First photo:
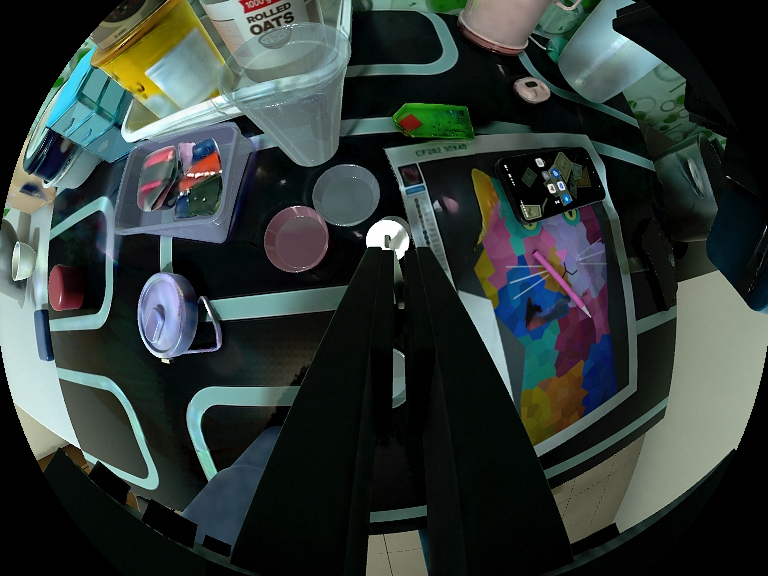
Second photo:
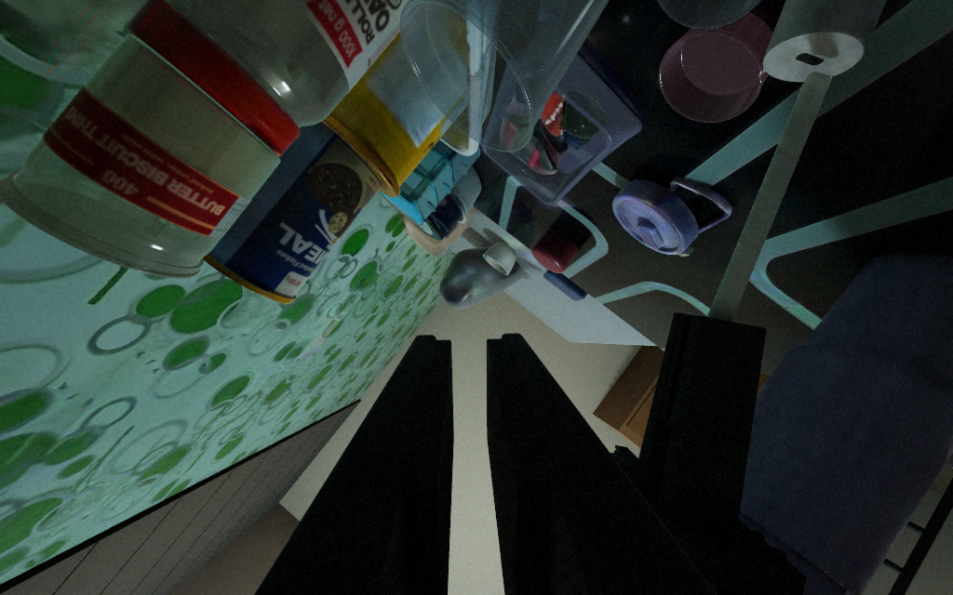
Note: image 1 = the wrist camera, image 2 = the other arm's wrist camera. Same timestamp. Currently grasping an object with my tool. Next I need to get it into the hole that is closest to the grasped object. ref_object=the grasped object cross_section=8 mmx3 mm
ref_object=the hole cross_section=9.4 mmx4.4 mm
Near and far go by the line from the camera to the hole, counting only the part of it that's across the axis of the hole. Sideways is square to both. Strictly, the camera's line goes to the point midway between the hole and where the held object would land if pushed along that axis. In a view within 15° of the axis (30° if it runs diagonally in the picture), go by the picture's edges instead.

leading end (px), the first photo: x=392, y=248
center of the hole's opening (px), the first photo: x=387, y=241
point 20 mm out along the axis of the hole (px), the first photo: x=383, y=247
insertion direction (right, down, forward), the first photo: [0.13, -0.34, 0.93]
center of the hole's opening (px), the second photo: x=809, y=59
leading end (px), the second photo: x=819, y=76
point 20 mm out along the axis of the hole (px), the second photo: x=788, y=111
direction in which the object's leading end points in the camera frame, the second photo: [0.39, -0.92, 0.02]
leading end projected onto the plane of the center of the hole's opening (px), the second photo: x=827, y=56
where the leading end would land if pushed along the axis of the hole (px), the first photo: x=393, y=246
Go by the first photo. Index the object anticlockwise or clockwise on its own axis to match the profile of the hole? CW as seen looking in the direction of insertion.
clockwise
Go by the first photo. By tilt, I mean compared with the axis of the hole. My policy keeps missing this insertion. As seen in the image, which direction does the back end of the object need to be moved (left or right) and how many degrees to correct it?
Left, 7 degrees
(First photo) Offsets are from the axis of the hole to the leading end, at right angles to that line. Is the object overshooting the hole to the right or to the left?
right
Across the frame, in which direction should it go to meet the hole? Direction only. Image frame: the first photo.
left
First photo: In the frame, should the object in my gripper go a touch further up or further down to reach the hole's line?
up
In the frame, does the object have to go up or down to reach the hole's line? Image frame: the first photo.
It has to go up in the frame.
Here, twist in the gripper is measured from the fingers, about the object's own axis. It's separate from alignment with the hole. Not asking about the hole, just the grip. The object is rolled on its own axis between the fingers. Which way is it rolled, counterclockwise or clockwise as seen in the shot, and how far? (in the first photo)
Counterclockwise, 10°
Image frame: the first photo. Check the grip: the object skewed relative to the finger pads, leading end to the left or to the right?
left
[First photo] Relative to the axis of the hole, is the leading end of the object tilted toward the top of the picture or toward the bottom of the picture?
down
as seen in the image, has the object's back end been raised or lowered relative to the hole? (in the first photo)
it's been raised.
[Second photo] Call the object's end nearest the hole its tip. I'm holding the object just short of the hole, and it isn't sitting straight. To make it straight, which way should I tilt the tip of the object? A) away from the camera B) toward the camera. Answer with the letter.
B
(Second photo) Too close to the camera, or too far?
Too close.
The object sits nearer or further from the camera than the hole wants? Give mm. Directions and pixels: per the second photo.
Nearer, 1 mm.
